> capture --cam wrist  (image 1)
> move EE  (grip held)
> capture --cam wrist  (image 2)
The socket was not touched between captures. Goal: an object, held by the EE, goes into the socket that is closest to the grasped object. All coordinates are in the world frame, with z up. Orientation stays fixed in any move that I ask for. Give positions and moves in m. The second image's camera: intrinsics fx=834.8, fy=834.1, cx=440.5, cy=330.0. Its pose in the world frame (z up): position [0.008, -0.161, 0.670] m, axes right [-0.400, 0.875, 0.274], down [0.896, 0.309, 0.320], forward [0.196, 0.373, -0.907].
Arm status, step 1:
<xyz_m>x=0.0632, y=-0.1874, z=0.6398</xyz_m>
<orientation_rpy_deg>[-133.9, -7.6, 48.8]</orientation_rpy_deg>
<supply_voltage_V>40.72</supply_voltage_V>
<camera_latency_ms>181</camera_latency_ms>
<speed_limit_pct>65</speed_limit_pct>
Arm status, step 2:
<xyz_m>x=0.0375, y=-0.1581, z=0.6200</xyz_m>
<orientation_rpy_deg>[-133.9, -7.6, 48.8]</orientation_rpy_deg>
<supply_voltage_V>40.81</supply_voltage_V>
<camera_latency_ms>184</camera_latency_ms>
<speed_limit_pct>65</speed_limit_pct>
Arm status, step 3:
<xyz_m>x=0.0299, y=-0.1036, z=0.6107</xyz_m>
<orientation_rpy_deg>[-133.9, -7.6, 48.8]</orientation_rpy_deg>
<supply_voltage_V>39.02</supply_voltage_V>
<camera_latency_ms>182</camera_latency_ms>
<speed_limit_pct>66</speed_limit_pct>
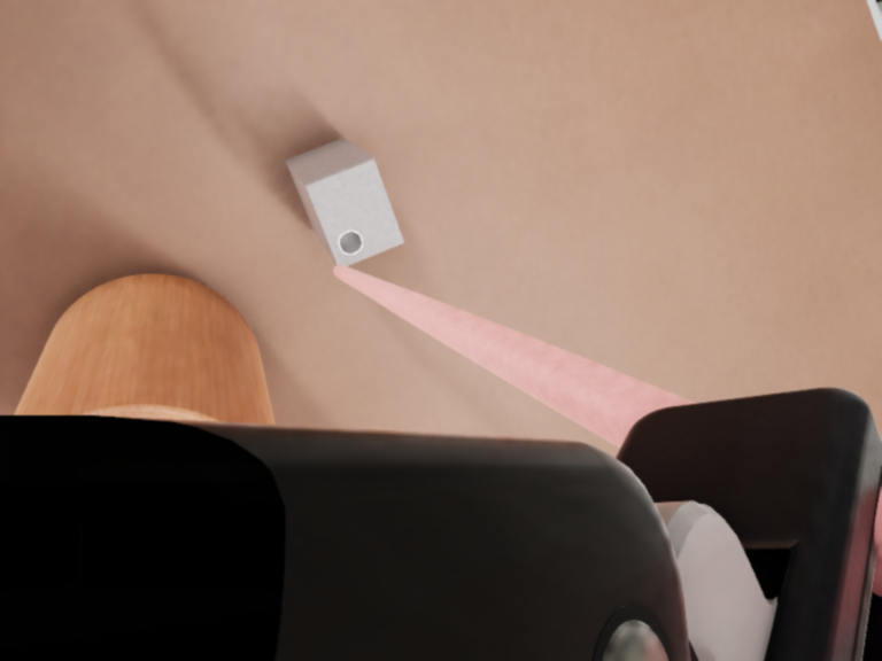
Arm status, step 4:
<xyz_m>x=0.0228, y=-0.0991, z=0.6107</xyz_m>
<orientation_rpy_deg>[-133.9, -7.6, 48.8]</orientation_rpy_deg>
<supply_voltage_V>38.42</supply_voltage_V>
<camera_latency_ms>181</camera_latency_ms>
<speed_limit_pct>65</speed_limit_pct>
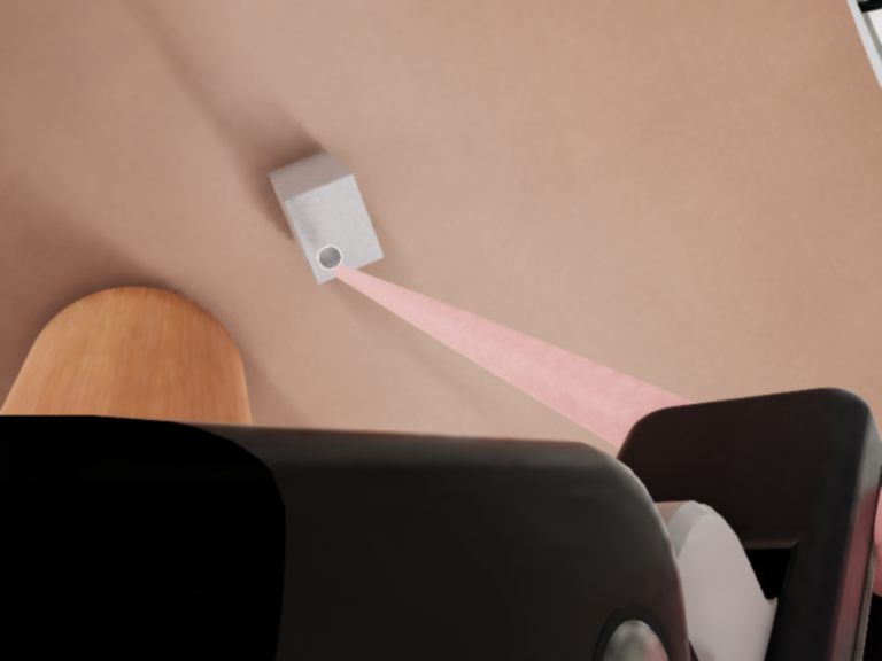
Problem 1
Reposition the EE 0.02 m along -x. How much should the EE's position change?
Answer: x=-0.0200, y=0.0000, z=0.0000

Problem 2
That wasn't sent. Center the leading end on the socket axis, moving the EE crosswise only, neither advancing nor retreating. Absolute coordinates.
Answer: x=0.0230, y=-0.0990, z=0.6107

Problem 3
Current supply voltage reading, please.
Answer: 38.42 V
